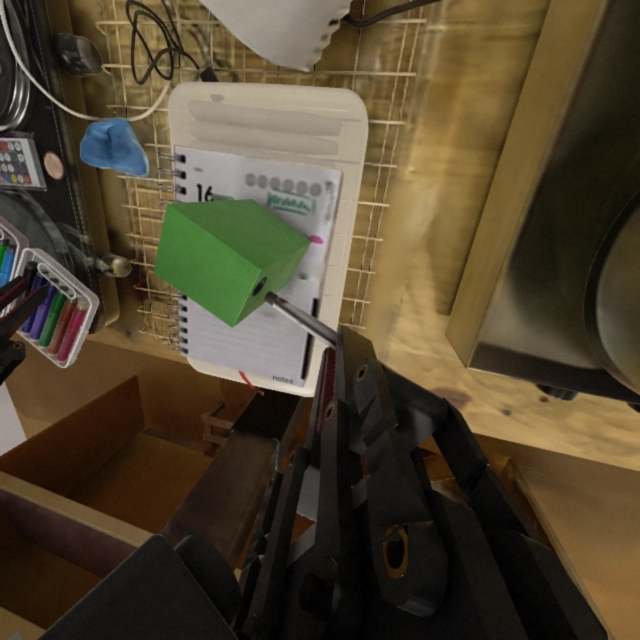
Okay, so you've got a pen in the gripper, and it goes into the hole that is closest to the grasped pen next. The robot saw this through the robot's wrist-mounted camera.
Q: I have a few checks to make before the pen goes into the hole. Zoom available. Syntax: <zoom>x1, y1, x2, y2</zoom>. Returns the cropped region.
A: <zoom>230, 250, 330, 350</zoom>
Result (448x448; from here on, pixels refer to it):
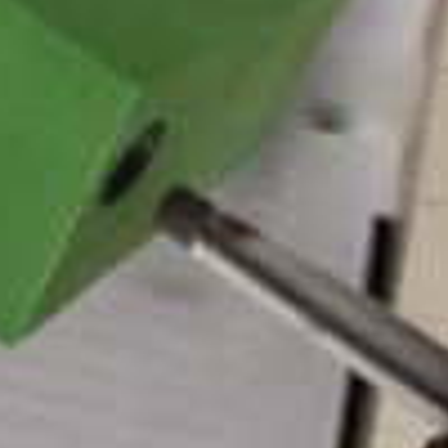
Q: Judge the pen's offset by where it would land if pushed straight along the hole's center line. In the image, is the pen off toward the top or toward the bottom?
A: Bottom
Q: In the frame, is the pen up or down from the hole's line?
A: It's down from the line in the frame.
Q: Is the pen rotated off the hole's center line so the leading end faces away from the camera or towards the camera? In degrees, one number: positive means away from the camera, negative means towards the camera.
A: 1
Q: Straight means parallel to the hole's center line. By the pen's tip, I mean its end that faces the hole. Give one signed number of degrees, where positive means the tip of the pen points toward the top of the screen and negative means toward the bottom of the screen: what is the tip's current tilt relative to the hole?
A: -2
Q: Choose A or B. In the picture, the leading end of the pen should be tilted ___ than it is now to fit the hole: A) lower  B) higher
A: B
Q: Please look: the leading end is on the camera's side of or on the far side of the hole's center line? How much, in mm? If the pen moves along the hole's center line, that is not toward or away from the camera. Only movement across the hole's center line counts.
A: Can't tell exactly from this view: probably between 4 mm to the far side and 15 mm to the far side. I'd look again from closer, or from another side.
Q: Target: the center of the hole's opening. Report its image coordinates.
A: (133, 164)
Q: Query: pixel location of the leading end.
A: (165, 202)
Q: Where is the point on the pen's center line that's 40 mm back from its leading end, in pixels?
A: (395, 355)
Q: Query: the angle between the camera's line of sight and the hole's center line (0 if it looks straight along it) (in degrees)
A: 76 degrees
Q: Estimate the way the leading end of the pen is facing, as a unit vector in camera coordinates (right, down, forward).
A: [-0.83, -0.55, 0.00]
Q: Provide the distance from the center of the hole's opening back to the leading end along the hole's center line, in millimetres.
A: 5 mm
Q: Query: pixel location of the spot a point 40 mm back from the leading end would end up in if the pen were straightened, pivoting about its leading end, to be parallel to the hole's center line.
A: (391, 361)
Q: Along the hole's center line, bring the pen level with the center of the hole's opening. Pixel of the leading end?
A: (134, 180)
